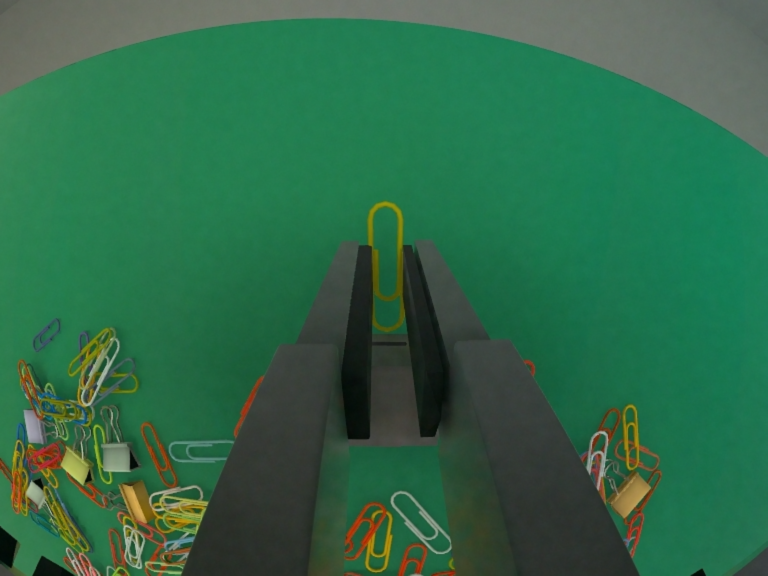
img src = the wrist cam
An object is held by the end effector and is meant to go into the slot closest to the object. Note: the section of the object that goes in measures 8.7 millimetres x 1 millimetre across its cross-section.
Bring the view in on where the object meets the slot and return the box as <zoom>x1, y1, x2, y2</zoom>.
<zoom>310, 210, 490, 390</zoom>
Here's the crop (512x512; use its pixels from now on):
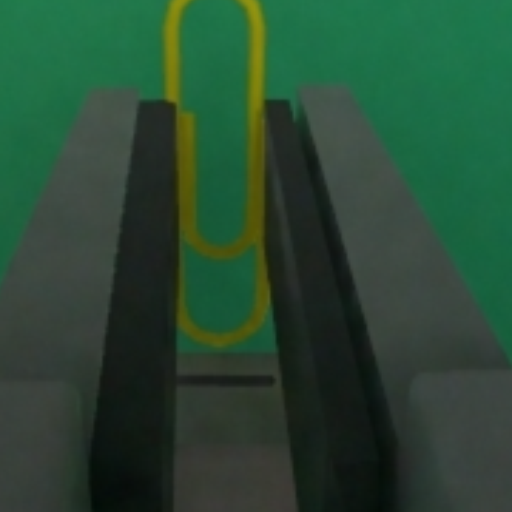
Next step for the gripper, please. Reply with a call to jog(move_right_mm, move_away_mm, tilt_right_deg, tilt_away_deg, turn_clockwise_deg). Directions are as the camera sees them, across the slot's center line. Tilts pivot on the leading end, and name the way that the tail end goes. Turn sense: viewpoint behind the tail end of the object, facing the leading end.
jog(0.3, -2.8, 1, 1, -1)
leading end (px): (219, 346)
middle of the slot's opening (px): (222, 380)
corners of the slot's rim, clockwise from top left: (168, 374), (275, 375), (276, 385), (168, 385)
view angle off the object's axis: 59°
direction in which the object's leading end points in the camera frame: [0.00, 0.91, 0.41]
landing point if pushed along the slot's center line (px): (219, 363)
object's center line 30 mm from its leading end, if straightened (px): (224, 9)
